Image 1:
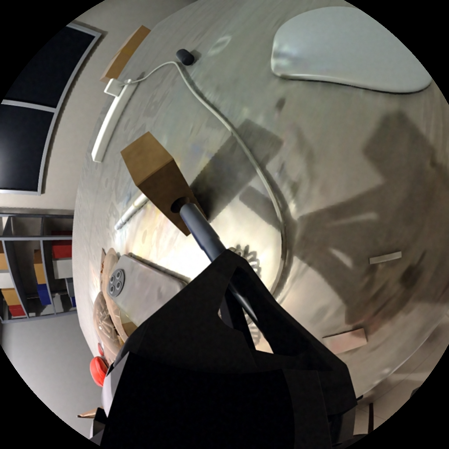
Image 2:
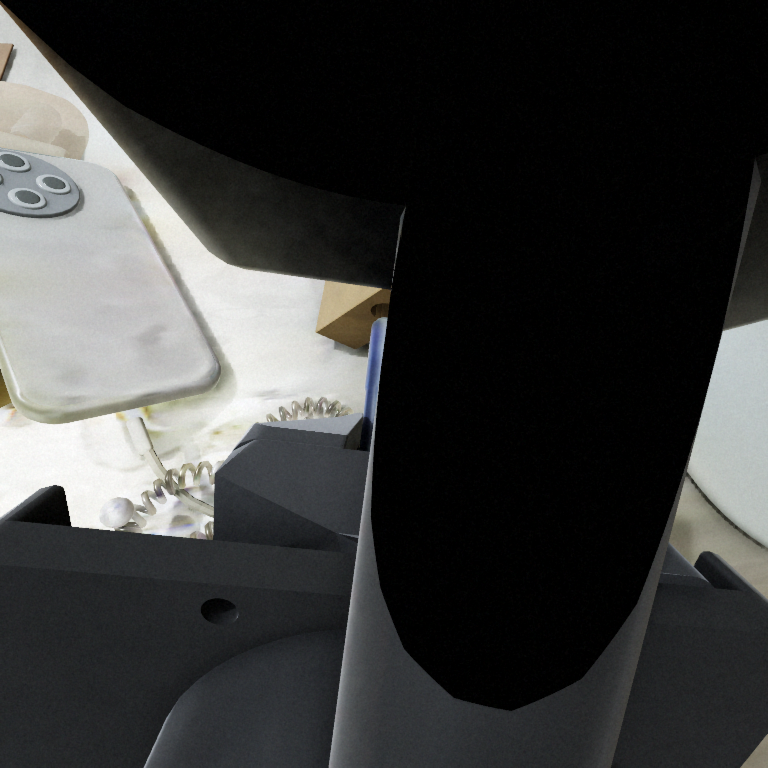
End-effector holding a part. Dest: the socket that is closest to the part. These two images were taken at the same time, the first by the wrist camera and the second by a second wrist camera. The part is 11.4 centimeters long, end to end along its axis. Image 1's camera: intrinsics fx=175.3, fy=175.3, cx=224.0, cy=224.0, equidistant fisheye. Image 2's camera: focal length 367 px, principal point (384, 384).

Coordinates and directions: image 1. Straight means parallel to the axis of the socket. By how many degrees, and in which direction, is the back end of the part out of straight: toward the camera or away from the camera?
6.4°, toward the camera
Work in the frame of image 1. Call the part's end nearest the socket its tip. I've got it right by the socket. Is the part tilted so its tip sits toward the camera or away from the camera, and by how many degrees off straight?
Tip away from the camera, 6.4°
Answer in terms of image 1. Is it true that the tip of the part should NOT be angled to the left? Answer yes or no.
no
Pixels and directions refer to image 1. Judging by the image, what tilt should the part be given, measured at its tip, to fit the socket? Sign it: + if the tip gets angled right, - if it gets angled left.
-2.7°
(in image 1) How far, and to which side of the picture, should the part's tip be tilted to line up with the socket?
2.7° to the left
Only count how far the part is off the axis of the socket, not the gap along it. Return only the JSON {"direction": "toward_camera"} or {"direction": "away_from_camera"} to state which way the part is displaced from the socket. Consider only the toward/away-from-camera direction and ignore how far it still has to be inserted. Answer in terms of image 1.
{"direction": "away_from_camera"}
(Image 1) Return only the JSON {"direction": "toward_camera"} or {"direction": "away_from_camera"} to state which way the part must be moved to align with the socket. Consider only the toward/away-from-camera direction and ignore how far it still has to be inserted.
{"direction": "toward_camera"}
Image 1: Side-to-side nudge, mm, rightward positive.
-2.4 mm
